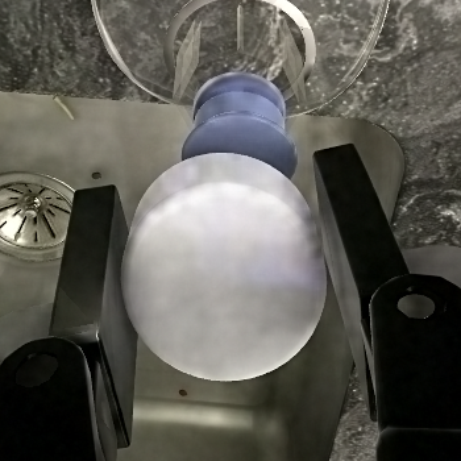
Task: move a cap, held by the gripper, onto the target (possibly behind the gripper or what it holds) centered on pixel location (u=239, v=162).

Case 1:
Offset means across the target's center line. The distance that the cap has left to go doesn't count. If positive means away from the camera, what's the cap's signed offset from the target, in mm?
+8 mm
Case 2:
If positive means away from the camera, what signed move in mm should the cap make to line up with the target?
-8 mm
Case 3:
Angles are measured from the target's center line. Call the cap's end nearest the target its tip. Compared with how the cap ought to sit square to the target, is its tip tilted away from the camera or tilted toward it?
Away from the camera
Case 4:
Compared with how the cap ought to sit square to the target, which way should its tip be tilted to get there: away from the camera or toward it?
Toward it
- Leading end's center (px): x=223, y=243
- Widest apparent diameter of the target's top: 118 px
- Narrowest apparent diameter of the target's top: 88 px
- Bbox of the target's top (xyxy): [180, 116, 298, 204]
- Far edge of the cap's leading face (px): x=223, y=332
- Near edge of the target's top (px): x=239, y=115
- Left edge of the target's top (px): x=180, y=161
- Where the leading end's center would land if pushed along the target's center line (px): x=223, y=195
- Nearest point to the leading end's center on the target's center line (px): x=240, y=209
